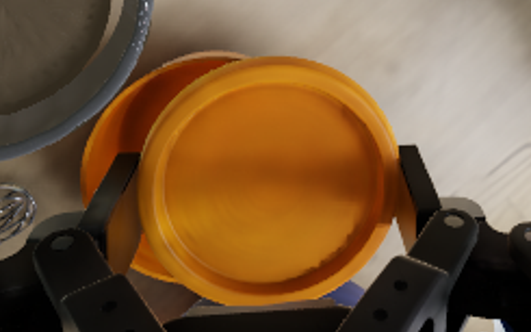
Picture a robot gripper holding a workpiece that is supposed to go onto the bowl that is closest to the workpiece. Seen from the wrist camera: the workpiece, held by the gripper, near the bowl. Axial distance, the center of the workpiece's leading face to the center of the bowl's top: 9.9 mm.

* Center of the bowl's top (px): (211, 172)
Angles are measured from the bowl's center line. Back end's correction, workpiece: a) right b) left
a
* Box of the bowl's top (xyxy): [80, 57, 330, 283]
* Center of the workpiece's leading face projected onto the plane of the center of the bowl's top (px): (270, 166)
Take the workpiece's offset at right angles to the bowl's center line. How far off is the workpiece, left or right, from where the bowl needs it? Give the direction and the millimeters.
18.4 mm right
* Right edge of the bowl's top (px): (330, 156)
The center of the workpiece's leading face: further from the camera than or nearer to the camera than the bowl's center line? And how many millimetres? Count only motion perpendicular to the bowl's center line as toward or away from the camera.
Further, 0.7 mm
